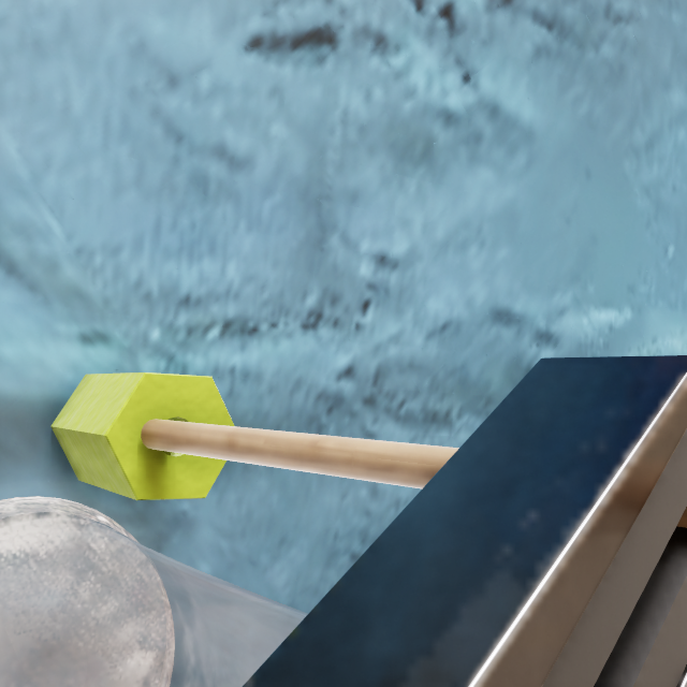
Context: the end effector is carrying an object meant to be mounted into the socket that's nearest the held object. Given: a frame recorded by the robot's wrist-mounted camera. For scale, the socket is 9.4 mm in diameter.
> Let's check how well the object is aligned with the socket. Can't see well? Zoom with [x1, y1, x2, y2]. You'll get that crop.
[60, 360, 230, 530]
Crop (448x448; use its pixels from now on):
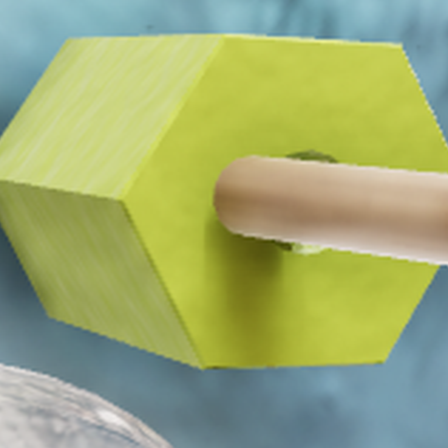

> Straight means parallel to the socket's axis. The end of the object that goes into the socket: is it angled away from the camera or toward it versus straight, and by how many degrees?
Toward the camera, 8°

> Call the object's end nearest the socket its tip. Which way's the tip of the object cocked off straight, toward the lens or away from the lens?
Toward

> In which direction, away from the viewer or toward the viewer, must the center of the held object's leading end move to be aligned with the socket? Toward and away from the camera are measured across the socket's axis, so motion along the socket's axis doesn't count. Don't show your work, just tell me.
Away

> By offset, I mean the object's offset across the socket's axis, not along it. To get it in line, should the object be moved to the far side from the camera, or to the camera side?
To the far side from the camera, 6.1 mm.

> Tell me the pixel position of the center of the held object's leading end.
(245, 195)

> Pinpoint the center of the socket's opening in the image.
(307, 202)

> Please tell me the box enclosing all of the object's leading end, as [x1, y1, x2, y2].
[210, 155, 280, 235]

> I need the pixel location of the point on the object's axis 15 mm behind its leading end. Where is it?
(336, 206)

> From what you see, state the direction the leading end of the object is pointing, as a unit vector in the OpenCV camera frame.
[-0.67, 0.02, 0.74]

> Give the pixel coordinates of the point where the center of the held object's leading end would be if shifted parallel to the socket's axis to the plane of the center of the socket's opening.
(242, 194)
